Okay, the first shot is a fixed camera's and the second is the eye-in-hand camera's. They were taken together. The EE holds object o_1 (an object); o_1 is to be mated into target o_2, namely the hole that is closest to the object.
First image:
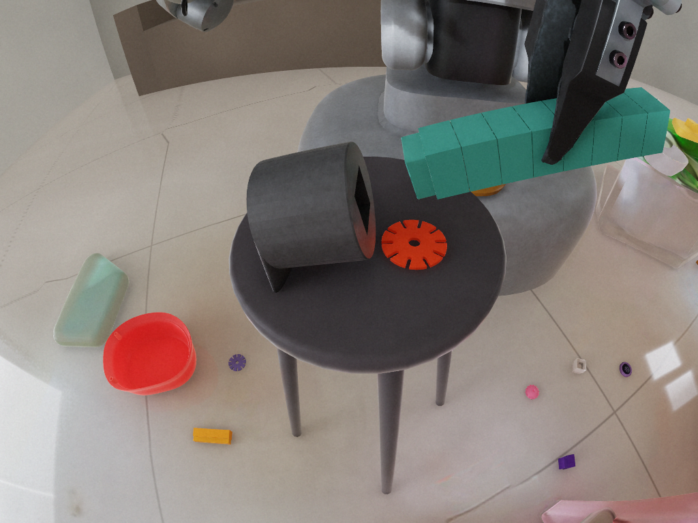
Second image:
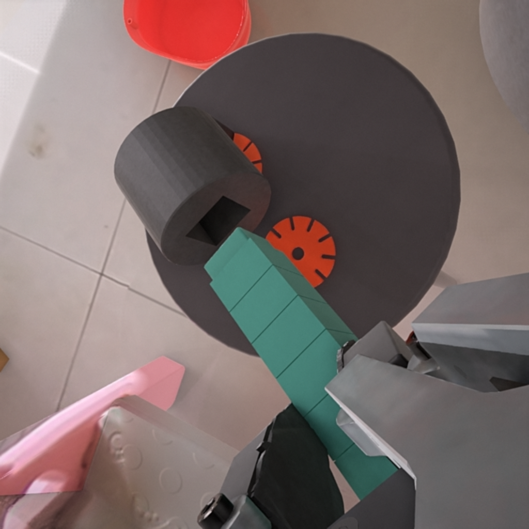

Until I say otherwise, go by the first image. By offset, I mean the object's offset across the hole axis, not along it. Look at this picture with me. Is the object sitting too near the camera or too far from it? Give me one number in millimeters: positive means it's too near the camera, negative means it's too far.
+5 mm
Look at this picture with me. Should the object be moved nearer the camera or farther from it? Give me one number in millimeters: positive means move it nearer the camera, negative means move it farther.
-5 mm
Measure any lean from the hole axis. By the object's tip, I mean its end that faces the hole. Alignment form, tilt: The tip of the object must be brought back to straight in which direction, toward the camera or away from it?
The tip must be brought back 2° toward the camera.
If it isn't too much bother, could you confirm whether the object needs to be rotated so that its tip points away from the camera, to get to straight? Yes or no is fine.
No
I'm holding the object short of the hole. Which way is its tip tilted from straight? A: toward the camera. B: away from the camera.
B
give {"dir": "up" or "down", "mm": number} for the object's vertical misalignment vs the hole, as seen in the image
{"dir": "up", "mm": 10}
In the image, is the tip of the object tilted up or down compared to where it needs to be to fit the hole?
down
